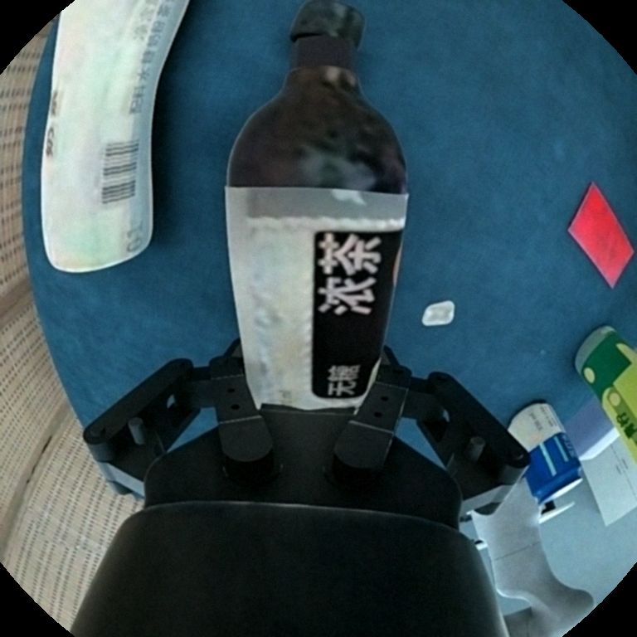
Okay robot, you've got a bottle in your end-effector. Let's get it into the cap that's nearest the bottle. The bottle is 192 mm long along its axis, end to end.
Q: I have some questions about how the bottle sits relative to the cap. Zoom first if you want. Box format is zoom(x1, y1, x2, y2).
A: zoom(110, 0, 460, 350)
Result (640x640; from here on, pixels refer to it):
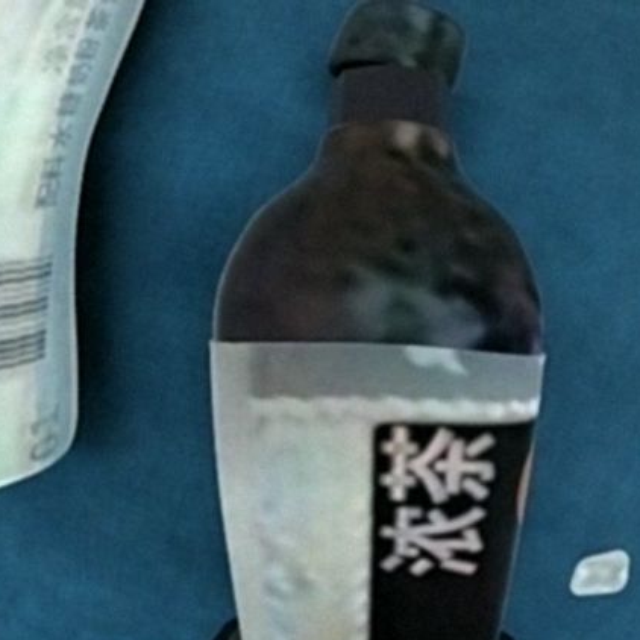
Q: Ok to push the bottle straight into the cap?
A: No. Tilt the bottle's back end 13.3° left and 4.0° away from the camera, pivoting on its leading end. Shift the bottle 1 mm left and 14 mm away from the camera. Then slide it straight in.
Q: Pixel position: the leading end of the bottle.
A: (391, 86)
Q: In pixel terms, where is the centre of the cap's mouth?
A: (387, 82)
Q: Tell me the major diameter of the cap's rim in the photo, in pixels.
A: 113 px
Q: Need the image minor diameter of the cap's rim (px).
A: 35 px
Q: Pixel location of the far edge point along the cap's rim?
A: (382, 98)
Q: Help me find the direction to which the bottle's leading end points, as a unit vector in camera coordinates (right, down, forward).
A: [0.04, -0.84, -0.53]
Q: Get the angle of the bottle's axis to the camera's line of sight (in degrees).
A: 66.1°
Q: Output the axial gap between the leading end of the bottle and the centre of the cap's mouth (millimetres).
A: 6 mm
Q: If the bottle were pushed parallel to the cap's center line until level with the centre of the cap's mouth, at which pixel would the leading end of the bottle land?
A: (399, 63)
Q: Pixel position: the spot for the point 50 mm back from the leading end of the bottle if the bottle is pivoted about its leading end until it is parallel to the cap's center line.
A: (321, 309)
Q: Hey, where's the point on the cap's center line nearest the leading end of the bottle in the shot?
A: (380, 103)
